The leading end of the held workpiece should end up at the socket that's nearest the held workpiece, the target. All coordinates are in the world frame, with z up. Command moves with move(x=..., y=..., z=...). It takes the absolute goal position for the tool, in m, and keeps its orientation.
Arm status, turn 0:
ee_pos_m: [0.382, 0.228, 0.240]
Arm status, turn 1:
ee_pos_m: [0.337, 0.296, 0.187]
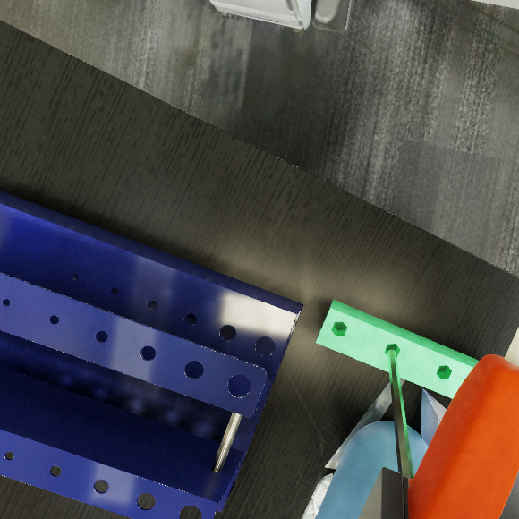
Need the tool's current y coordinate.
0.296 m
